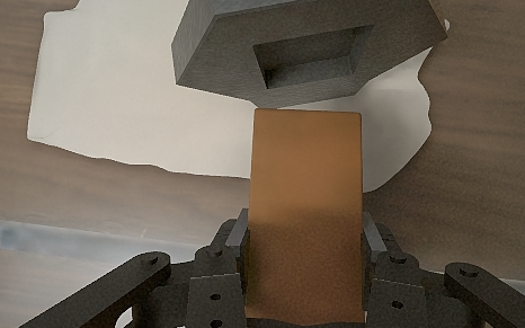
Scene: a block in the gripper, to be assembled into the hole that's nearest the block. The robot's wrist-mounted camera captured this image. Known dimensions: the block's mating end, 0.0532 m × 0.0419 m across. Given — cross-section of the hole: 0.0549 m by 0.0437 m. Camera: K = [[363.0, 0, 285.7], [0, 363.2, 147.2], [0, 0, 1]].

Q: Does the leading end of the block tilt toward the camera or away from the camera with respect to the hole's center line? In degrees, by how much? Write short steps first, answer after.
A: If it were straight, the block would be seen about 80° from end-on
It's seen about 73° from end-on
Its rear end leans 80 - 73 = 7° toward the camera, so its leading end points away from the camera
Answer: 7° away
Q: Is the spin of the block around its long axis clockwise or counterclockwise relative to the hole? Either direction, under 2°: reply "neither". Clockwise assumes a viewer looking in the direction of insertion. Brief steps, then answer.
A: Across its leading end, its midline runs from (261, 126) to (352, 130)
Matched to the hole, that would run from (261, 126) to (352, 130)
So it's rolled about 0°
Answer: neither
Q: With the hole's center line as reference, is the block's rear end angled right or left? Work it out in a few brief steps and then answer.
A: Leading end at (306, 128)
50 mm back along its center line: (301, 241)
If it were straight, that would be at (326, 239)
The difference has a component of 24.2 px left
At about 2.32 px/mm, that's 24.2 / 2.32 = 10.4 mm
Its rear end leans asin(10.4 / 50) = 12° that way, so its leading end points right
Answer: left
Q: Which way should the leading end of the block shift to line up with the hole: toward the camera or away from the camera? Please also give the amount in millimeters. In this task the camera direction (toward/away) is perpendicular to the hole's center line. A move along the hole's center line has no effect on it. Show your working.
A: Leading end at (306, 128), hole at (311, 62)
Gap along the axis ≈ 25.2 mm
Pushed straight in, it lands at (297, 75)
Its miss has a component of 10.3 px away from the camera
Scale that way ≈ 0.75 px/mm
Offset = 10.3 / 0.75 = 13.7 mm
Answer: 13.7 mm toward
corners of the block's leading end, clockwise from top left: (254, 106), (362, 110), (346, 144), (267, 140)
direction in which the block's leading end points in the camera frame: [0.06, -0.97, 0.24]
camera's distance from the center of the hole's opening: 15.9 cm
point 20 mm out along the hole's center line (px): (319, 107)
